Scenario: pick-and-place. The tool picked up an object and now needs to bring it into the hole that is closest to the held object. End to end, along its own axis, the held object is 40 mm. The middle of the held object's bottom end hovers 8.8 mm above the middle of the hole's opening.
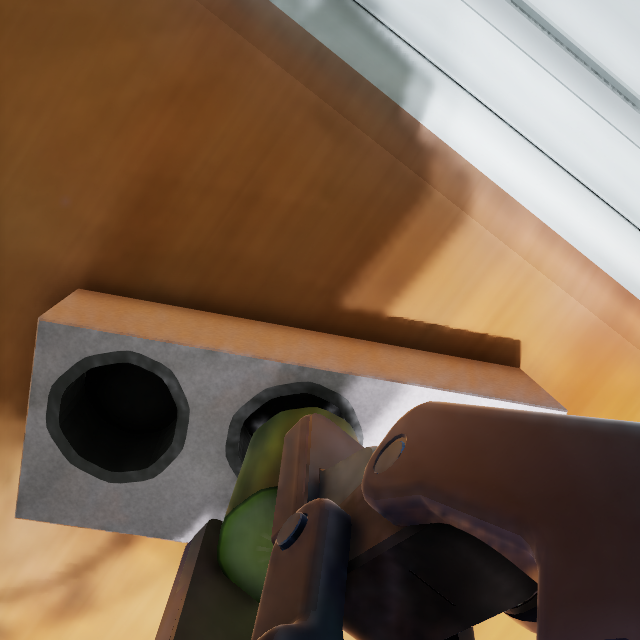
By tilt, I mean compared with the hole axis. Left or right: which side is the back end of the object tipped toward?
Left

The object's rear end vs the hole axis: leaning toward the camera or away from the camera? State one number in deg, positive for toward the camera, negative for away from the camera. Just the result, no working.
2

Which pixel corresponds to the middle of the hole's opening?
[296, 446]

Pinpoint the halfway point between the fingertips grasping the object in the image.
[291, 505]

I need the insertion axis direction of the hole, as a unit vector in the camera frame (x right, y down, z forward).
[-0.07, -0.23, 0.97]

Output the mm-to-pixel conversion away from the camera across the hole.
3.8

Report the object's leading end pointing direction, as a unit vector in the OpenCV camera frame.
[0.03, -0.22, 0.98]

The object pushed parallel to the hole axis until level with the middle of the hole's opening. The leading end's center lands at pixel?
[303, 446]
